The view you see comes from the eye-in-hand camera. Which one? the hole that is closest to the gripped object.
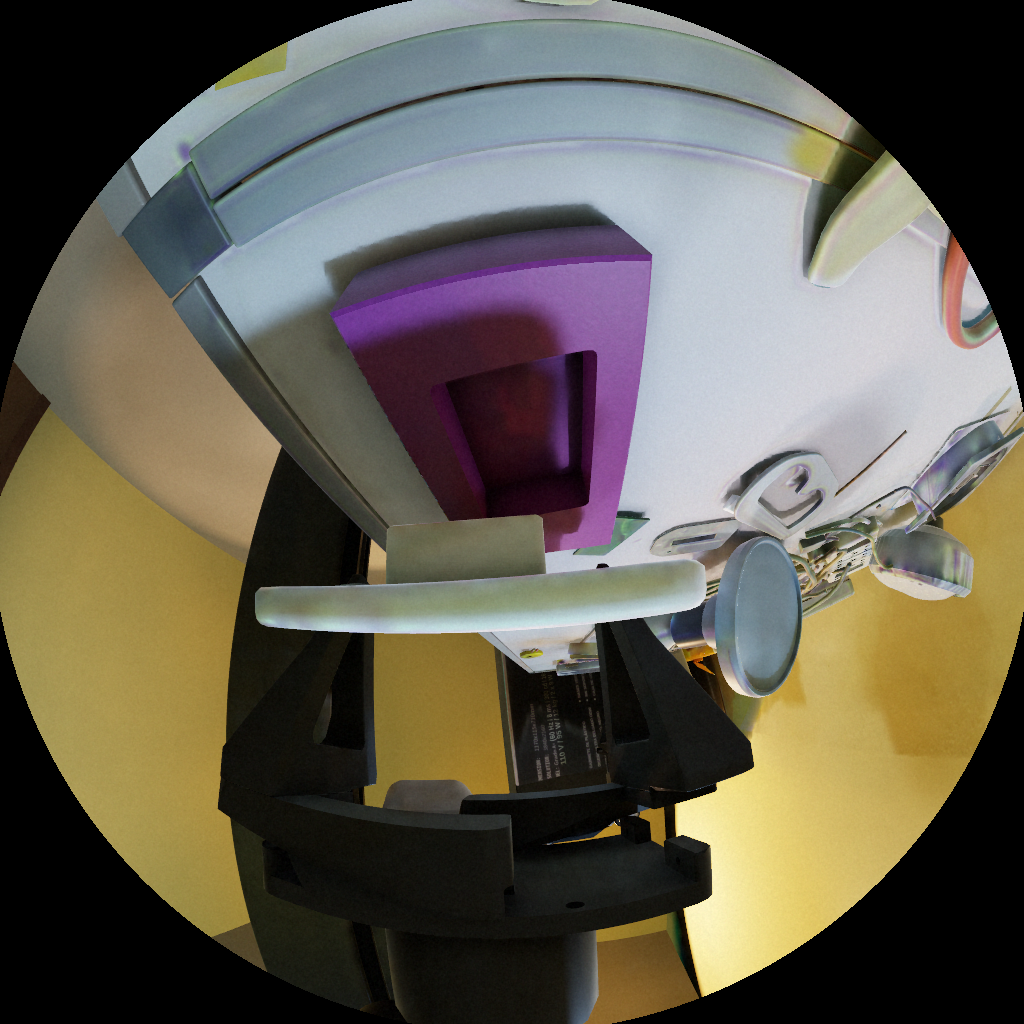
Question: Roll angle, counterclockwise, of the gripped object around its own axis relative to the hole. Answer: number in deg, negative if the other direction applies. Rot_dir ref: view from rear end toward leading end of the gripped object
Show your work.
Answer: Across its leading end, its midline runs from [419, 548] to [533, 541]
Matched to the hole, that would run from [421, 550] to [533, 540]
So it's rolled about 7° clockwise
Answer: -7
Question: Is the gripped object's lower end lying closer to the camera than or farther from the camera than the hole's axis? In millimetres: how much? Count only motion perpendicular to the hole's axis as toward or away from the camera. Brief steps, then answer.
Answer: Leading end at [475, 545], hole at [527, 459]
Gap along the axis ≈ 15.6 mm
Pushed straight in, it lands at [474, 499]
Its miss has a component of 37.2 px farther from the camera
Scale that way ≈ 2.03 px/mm
Offset = 37.2 / 2.03 = 18.3 mm
Answer: 18.3 mm farther
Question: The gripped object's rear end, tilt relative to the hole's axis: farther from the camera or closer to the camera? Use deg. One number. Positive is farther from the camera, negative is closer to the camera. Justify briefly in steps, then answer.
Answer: Leading end at [475, 545]
20 mm back along its center line: [478, 615]
If it were straight, that would be at [477, 613]
The difference has a component of 4.1 px farther from the camera
At about 0.96 px/mm, that's 4.1 / 0.96 = 4.3 mm
Its rear end leans asin(4.3 / 20) = 12° that way, so its leading end points closer to the camera
Answer: +12
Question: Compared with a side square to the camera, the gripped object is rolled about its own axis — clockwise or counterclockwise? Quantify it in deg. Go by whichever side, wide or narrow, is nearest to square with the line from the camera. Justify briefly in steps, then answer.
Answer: Across its leading end, its midline runs from [419, 548] to [533, 541]
Square to the camera, that would run from [418, 547] to [532, 543]
So it's rolled about 6° counterclockwise
Answer: 6° counterclockwise
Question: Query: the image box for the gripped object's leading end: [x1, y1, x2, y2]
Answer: [390, 509, 537, 565]
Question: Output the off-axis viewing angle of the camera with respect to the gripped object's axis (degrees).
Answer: 77
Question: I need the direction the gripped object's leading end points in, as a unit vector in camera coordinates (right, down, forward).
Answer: [-0.06, -0.95, 0.31]
